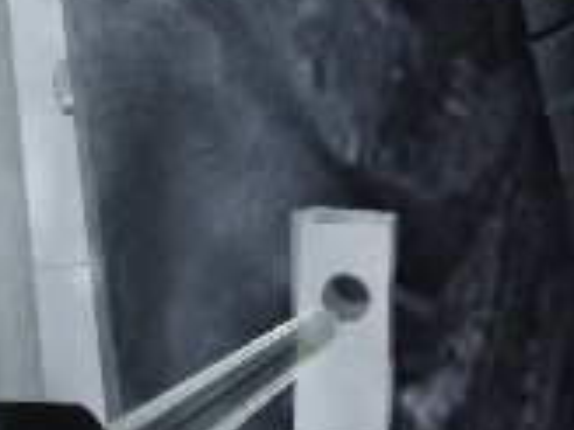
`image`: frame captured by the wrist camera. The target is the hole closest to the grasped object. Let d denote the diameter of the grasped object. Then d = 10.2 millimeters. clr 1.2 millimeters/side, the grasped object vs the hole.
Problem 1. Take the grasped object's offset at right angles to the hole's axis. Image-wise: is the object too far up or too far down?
Too far down
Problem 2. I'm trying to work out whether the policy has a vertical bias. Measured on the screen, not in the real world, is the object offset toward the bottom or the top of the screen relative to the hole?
Bottom
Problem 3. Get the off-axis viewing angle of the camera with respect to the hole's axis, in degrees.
11°
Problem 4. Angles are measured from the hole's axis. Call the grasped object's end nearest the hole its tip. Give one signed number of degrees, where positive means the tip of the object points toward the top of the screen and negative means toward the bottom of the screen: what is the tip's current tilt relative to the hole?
-4
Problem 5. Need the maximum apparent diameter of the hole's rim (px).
51 px
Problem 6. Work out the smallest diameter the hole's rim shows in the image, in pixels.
47 px
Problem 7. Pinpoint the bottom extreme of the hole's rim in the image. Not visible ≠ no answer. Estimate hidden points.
(346, 322)
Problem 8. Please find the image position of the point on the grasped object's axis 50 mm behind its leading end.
(278, 357)
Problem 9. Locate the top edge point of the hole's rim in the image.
(345, 273)
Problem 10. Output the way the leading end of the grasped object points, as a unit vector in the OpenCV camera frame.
[0.35, 0.16, 0.92]
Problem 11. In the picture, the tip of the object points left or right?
right
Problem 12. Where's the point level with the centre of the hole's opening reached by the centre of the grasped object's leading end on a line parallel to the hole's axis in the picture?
(327, 319)
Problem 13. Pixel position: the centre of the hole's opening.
(345, 298)
